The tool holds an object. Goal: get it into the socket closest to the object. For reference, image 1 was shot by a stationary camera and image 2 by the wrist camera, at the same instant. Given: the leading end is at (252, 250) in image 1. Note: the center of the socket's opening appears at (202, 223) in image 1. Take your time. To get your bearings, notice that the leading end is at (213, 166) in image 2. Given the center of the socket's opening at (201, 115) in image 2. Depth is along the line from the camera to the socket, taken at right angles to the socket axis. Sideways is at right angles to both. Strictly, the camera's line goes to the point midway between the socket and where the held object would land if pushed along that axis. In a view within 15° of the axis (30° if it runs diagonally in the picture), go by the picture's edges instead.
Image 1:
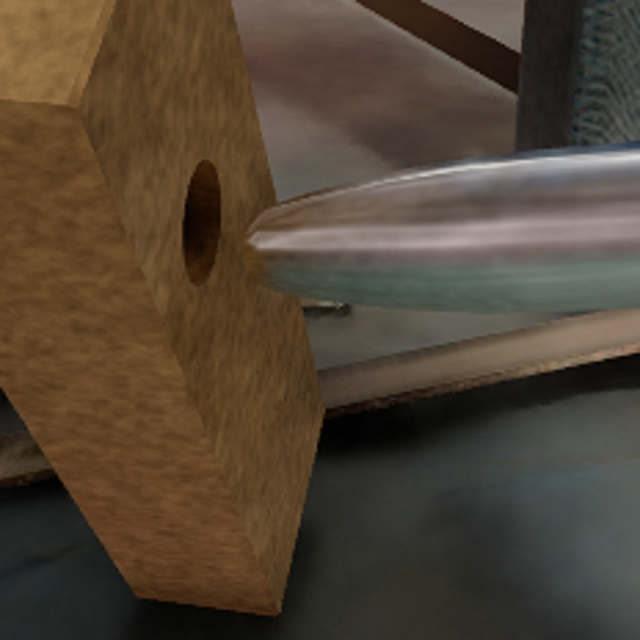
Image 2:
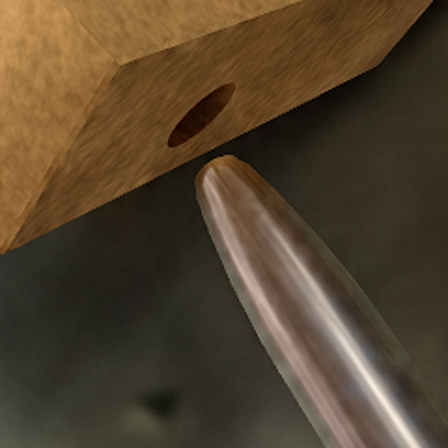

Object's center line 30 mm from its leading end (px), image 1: (549, 234)
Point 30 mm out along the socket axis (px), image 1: (496, 252)
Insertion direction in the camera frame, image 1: [-0.98, -0.12, 0.15]
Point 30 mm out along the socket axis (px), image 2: (355, 276)
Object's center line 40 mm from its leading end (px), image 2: (382, 426)
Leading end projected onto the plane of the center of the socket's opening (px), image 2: (183, 135)
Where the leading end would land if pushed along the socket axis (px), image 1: (191, 244)
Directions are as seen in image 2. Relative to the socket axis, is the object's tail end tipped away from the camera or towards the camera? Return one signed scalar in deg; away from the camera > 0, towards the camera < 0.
-11
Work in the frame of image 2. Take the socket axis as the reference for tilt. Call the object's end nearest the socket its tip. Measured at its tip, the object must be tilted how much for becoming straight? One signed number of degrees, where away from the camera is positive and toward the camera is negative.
-11°
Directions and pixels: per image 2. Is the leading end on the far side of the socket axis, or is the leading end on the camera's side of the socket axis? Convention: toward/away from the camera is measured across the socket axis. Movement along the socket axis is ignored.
Far side
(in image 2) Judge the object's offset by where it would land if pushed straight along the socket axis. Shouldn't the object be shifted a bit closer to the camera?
Yes
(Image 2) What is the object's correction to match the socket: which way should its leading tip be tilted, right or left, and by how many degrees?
Left, 9 degrees
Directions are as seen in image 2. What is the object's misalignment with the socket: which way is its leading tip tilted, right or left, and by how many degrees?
Right, 9 degrees
